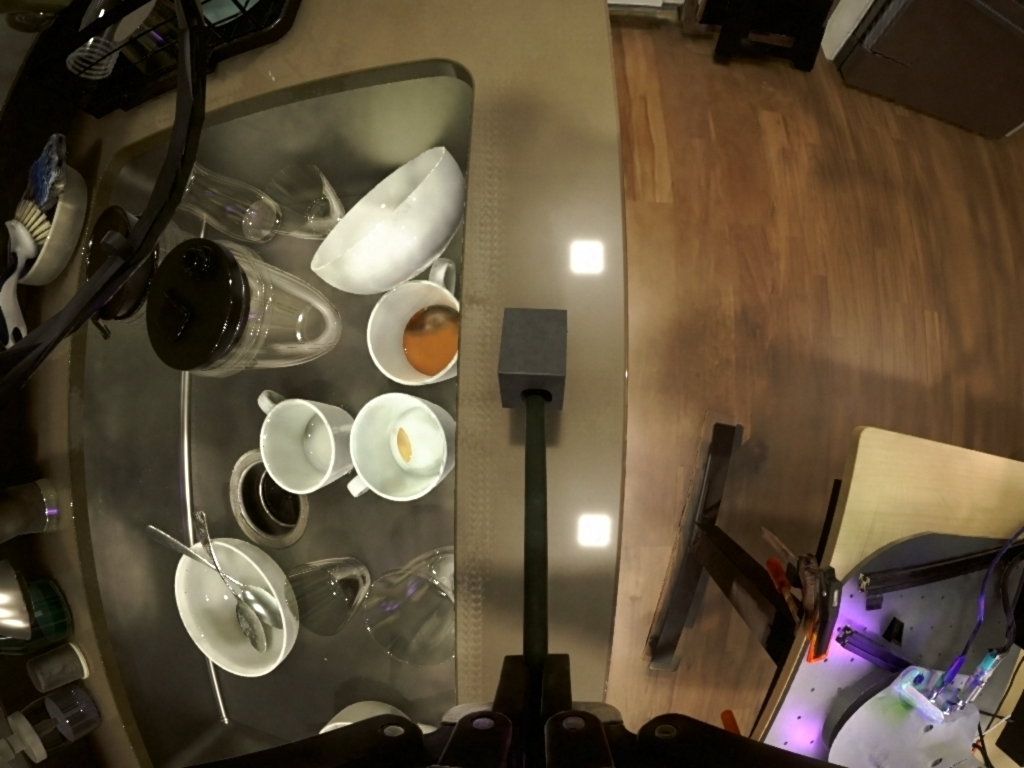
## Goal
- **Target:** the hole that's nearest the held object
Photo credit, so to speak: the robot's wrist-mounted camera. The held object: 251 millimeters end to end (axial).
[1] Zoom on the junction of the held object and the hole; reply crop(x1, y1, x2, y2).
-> crop(480, 350, 590, 460)
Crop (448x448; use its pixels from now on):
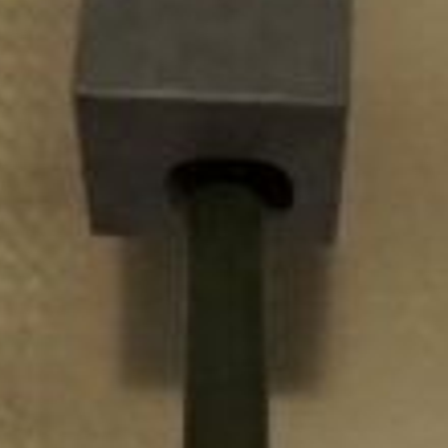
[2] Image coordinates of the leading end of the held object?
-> [224, 202]
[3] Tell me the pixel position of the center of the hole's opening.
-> [229, 192]
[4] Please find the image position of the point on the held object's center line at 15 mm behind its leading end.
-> [225, 325]
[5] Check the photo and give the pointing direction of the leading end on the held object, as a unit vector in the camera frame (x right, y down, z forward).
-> [0.02, -0.73, 0.68]
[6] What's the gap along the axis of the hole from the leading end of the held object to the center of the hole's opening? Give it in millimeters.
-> 3 mm
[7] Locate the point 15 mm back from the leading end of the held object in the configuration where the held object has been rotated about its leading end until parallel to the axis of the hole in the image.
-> [215, 341]
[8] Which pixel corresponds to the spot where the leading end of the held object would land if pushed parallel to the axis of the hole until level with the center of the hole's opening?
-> [226, 176]
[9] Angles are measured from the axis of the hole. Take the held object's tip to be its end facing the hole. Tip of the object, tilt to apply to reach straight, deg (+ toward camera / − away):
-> 12°
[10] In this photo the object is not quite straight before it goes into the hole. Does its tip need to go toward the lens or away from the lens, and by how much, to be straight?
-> Toward the lens, 12°
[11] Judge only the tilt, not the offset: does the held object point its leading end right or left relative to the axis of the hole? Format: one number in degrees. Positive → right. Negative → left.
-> -3
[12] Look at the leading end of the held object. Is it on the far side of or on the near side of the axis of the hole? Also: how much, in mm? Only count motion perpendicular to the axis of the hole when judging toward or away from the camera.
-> 3 mm to the near side
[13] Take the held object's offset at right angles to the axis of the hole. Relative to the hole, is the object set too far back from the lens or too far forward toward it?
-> Too far forward toward the lens, 3 mm.
